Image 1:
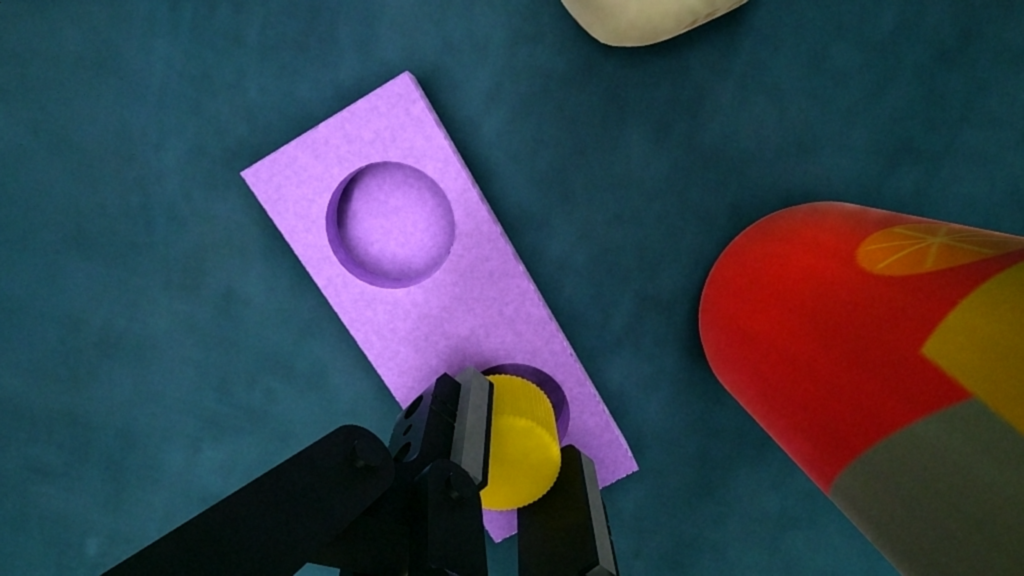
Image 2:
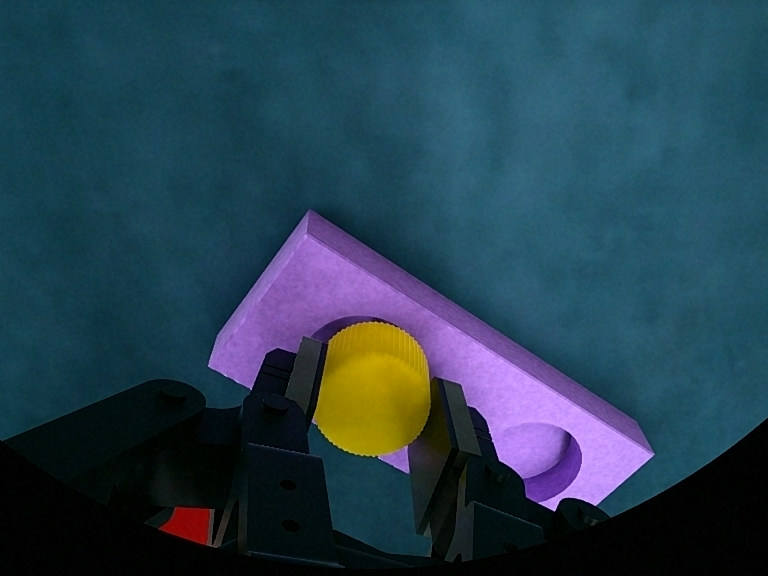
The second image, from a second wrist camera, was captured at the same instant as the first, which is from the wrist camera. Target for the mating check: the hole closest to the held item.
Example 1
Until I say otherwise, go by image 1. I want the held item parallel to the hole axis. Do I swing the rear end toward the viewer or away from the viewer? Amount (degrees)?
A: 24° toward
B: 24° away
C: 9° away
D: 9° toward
D

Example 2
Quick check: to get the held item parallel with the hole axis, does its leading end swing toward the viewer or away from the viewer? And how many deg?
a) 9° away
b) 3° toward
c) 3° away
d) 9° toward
a

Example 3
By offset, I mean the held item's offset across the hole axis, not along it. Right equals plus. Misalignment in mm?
-3.4 mm

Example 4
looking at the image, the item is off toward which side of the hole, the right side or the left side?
the left side

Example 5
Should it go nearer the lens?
No

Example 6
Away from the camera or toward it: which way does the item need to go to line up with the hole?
away
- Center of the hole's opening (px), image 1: (511, 417)
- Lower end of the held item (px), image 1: (499, 420)
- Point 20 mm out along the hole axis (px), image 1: (515, 456)
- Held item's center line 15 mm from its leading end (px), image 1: (501, 457)
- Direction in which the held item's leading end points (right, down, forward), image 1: [-0.04, -0.40, 0.91]
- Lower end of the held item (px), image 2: (373, 372)
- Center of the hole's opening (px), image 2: (359, 367)
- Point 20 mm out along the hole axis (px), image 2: (360, 413)
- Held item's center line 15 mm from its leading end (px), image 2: (371, 399)
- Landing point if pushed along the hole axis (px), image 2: (372, 365)
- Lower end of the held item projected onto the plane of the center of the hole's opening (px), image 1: (499, 414)

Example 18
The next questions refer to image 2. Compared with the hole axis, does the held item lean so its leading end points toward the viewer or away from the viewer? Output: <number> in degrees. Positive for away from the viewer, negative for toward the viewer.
8

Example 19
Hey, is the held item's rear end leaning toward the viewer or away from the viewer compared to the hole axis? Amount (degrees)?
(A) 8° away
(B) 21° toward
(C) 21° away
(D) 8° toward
D
